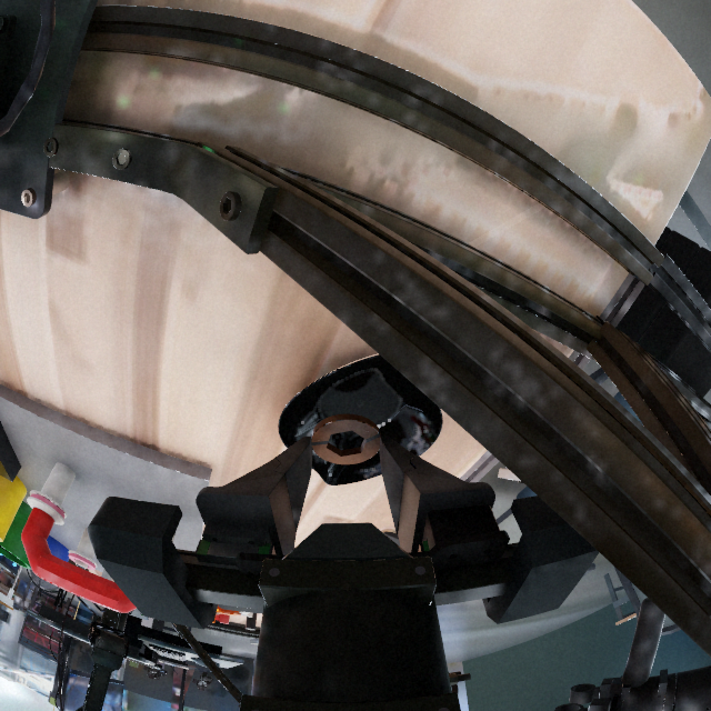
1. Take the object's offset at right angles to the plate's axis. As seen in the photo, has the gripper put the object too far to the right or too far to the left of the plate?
It has put it too far to the left.
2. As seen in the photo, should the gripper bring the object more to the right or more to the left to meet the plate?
It should bring it more to the right.
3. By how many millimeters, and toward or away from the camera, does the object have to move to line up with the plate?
4 mm away from the camera.
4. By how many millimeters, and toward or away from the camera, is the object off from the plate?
4 mm toward the camera.
